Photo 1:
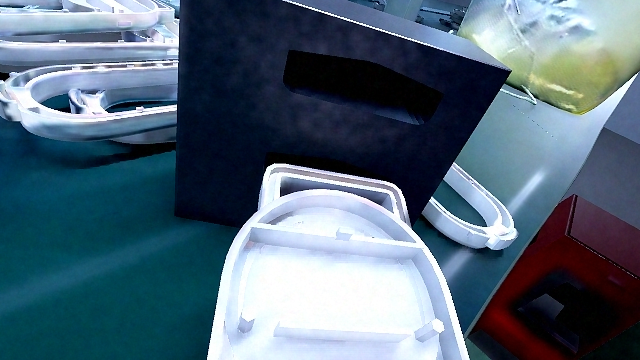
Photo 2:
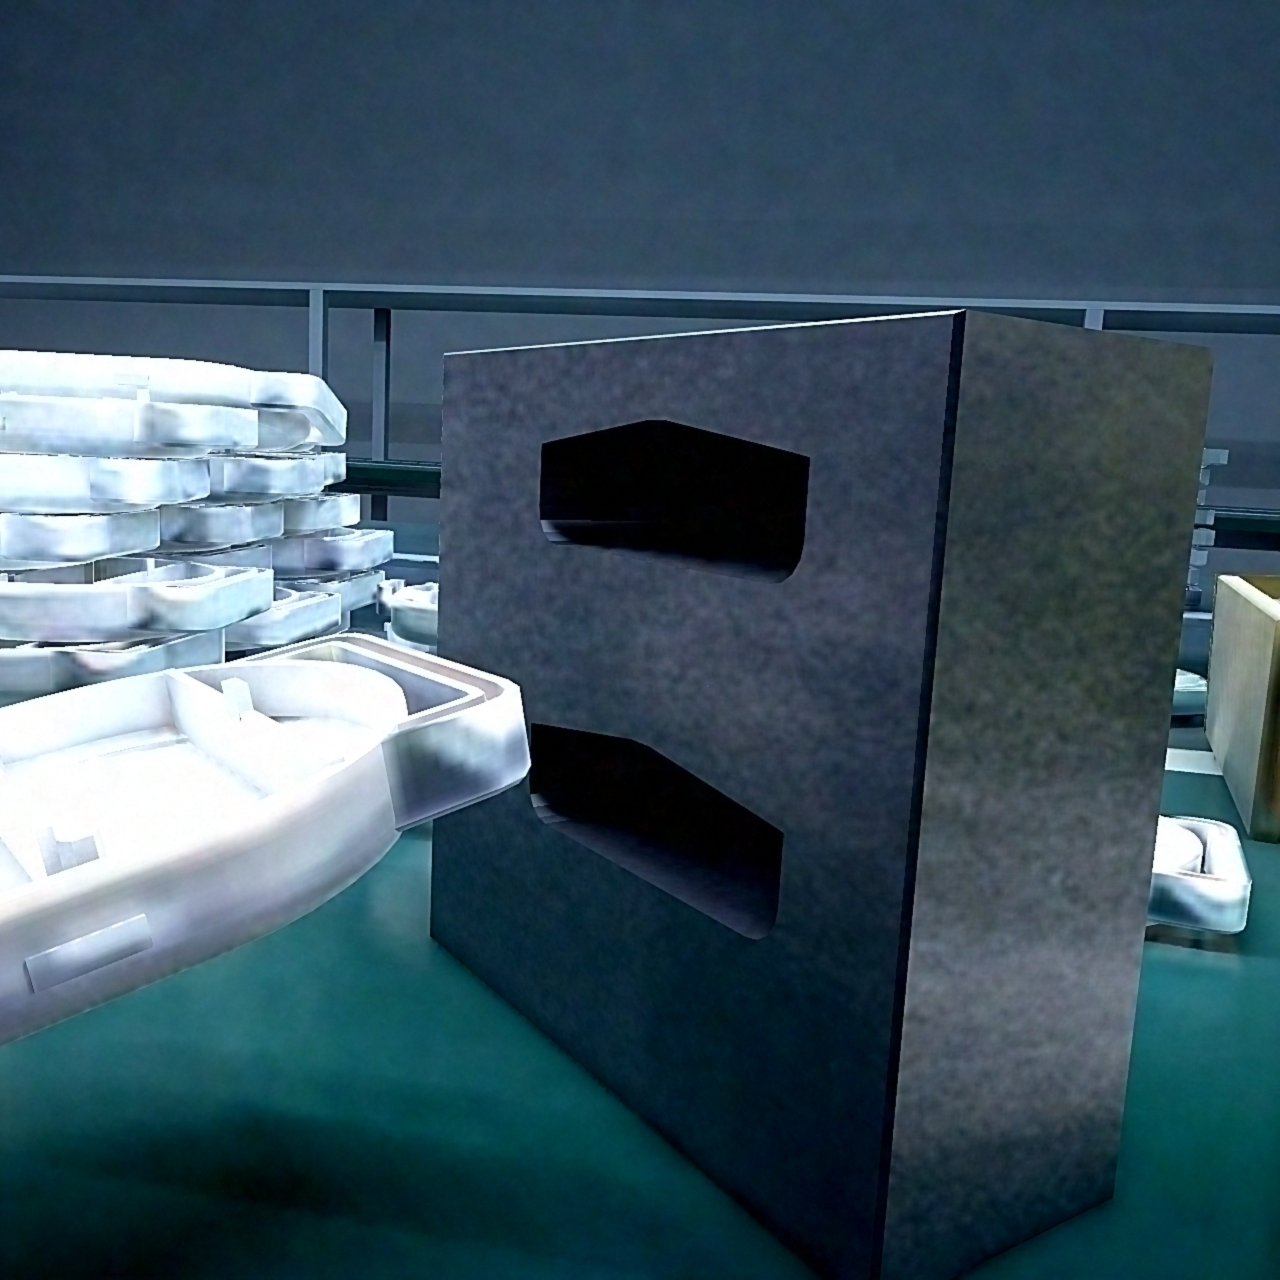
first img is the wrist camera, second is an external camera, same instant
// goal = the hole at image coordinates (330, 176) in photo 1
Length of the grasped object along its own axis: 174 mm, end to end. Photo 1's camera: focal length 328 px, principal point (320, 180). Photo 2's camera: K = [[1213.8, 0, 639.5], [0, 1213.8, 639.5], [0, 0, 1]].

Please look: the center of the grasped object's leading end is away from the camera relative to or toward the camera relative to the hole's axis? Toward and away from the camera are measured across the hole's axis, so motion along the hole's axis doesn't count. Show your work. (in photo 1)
Photo 1: leading end at (331, 182), hole at (330, 176)
Photo 2: leading end at (439, 694), hole at (636, 808)
Let g be the gap along the axis, d the offset away from photo 1's camera, and s the offset to the right in photo 1
s ≈ 0.3 mm
In photo 1 it looks 2.0 mm out along the axis: 0.6 g + 0.8 d = 2.0
In photo 2 it looks 22.6 mm out along the axis: 0.84 g - 0.55 s = 22.6
Solving: g = 27.1 mm, d = -17.8 mm
Answer: Toward

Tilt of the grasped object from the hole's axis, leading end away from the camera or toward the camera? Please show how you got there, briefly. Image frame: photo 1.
If it were straight, the grasped object would be seen about 38° from end-on
It's seen about 50° from end-on
Its tail end leans 50 - 38 = 12° away from the camera, so its leading end points toward the camera
Answer: Toward
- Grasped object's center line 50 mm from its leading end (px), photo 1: (342, 334)
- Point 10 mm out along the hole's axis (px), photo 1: (331, 190)
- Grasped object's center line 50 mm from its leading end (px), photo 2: (16, 831)
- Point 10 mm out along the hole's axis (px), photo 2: (574, 818)
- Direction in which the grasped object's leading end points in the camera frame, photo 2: [0.78, -0.26, 0.57]
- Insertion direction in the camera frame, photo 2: [0.83, -0.05, 0.56]
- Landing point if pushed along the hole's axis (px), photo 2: (618, 680)
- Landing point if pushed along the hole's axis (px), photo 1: (328, 142)

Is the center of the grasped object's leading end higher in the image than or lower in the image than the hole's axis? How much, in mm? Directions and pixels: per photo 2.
Higher, 17.8 mm

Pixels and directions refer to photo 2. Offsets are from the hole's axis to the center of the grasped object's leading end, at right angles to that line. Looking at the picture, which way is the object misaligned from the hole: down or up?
Up
